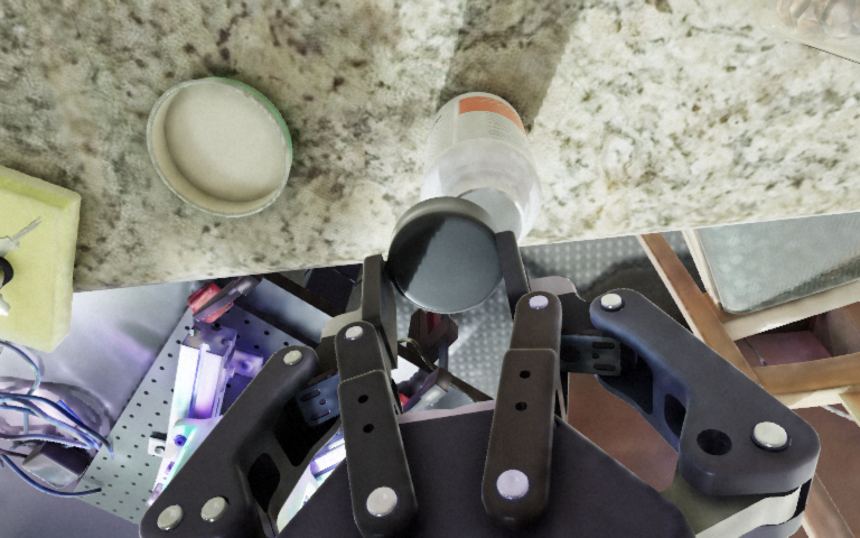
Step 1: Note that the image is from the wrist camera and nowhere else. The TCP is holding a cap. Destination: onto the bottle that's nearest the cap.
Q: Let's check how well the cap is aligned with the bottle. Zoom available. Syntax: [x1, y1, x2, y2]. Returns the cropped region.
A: [300, 90, 560, 350]
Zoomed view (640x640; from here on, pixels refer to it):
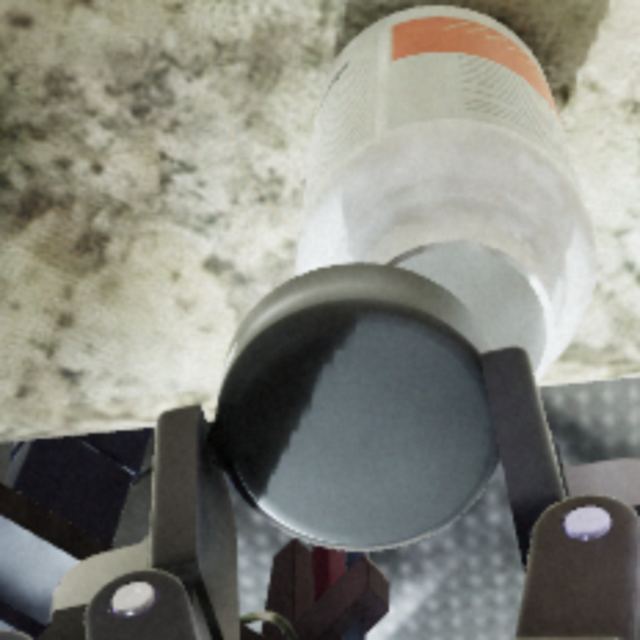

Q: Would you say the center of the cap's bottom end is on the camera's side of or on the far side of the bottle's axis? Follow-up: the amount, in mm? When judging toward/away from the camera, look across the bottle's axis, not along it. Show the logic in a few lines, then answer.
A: Leading end at [360, 387], bottle at [451, 336]
Gap along the axis ≈ 13.7 mm
Pushed straight on, it lands at [361, 344]
Its miss has a component of 5.9 px away from the camera
Scale that way ≈ 5.82 px/mm
Offset = 5.9 / 5.82 = 1.0 mm
So: 1.0 mm to the far side

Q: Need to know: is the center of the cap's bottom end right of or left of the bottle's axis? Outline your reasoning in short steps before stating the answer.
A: Leading end at [360, 387], bottle at [451, 336]
Gap along the axis ≈ 13.7 mm
Pushed straight on, it lands at [361, 344]
Its miss has a component of 89.6 px left
Scale that way ≈ 6.52 px/mm
Offset = 89.6 / 6.52 = 13.7 mm
So: Left

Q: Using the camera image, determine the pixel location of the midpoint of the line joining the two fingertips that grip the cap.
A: [362, 429]

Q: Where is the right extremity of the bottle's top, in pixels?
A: [556, 334]

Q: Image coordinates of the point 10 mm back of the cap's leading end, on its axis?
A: [359, 422]

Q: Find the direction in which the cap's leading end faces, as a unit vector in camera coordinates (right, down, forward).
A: [0.03, -0.51, 0.86]

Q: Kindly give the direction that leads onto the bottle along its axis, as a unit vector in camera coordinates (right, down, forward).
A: [0.04, -0.51, 0.86]
